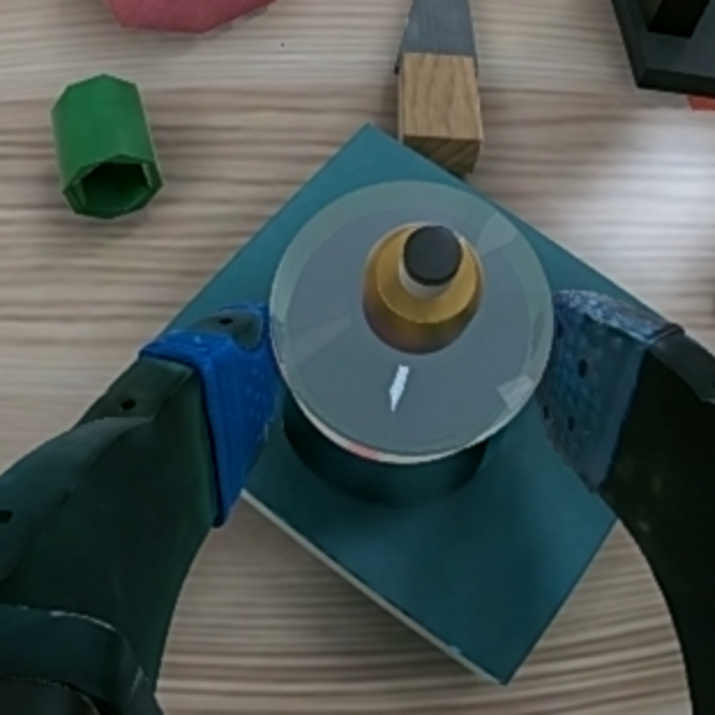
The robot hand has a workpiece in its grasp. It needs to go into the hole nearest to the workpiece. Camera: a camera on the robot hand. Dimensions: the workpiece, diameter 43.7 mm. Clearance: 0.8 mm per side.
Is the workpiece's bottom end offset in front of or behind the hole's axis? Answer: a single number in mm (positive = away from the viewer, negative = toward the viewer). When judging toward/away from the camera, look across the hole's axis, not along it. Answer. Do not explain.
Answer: 5.5
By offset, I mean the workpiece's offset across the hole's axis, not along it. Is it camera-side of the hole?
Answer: No.
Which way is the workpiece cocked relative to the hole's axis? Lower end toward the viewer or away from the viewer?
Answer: Away
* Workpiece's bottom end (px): [403, 341]
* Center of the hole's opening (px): [395, 386]
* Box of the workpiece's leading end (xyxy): [283, 228, 522, 462]
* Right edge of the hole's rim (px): [510, 414]
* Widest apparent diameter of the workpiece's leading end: 241 px
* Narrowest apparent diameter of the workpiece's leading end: 234 px
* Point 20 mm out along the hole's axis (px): [405, 347]
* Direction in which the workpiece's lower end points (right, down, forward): [0.01, 0.29, 0.96]
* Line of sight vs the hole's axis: 19 degrees
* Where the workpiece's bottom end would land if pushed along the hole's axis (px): [399, 359]
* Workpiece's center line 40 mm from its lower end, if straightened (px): [431, 224]
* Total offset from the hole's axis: 5.5 mm
